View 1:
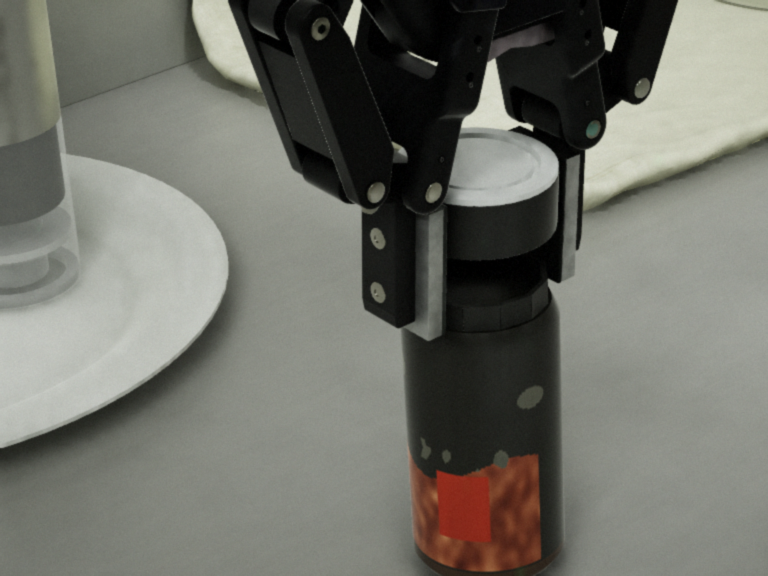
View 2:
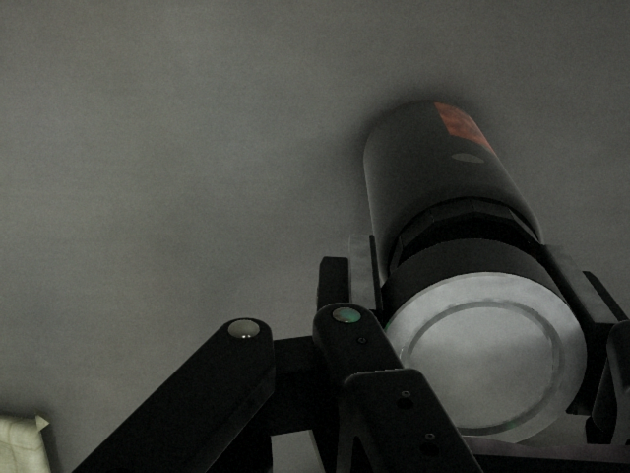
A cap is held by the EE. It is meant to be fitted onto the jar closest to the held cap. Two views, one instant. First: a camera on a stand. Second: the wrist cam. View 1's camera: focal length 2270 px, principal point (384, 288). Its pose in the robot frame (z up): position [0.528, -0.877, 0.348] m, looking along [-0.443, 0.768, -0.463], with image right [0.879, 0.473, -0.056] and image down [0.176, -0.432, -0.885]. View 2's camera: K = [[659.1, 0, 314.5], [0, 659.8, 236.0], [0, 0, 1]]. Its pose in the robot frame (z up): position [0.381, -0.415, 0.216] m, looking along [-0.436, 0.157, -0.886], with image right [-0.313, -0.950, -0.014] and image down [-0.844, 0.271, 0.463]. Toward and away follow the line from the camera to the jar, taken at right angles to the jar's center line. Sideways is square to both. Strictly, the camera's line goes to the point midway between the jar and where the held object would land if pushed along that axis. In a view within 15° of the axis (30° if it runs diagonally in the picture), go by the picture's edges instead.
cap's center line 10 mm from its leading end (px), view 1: (475, 186)
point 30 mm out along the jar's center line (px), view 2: (498, 361)
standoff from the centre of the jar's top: 12.8 mm
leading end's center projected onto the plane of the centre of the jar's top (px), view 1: (477, 266)
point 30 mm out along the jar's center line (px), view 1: (473, 166)
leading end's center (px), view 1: (475, 221)
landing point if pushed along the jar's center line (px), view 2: (454, 292)
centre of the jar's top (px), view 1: (478, 274)
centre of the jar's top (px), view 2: (468, 280)
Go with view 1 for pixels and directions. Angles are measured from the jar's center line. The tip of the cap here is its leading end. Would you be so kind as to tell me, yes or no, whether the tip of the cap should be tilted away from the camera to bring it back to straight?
No
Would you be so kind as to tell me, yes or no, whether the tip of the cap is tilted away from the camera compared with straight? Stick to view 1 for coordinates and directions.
Yes
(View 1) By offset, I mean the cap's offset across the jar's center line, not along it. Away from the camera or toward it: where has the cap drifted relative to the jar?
Away from it
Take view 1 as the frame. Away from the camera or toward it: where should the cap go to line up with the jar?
Toward it
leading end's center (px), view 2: (464, 324)
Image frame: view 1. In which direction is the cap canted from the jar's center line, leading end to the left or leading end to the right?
left
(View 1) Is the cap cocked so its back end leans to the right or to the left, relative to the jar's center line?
right
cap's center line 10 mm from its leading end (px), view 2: (473, 350)
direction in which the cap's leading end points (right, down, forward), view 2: [0.03, -0.41, 0.91]
